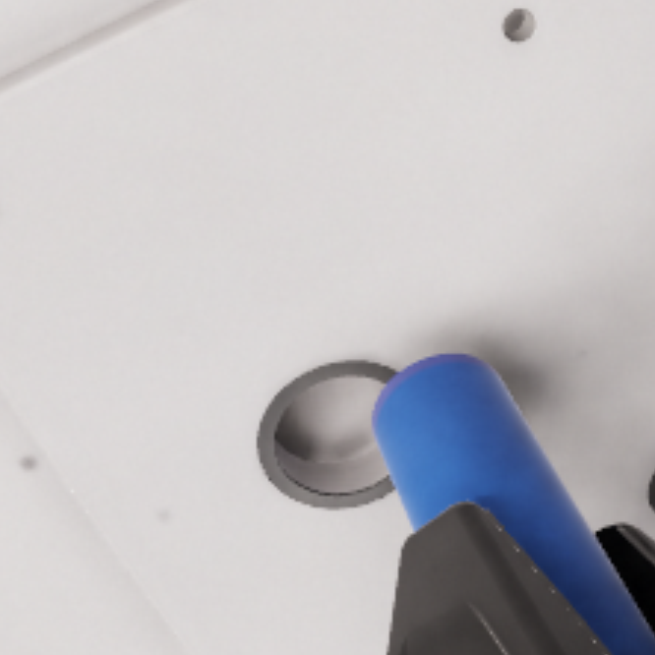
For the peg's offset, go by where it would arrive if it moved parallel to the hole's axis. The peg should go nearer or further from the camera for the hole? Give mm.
Further, 3.7 mm.
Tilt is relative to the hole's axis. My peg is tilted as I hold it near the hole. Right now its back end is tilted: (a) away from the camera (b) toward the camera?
a
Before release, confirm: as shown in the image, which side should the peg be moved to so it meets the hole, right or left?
Left
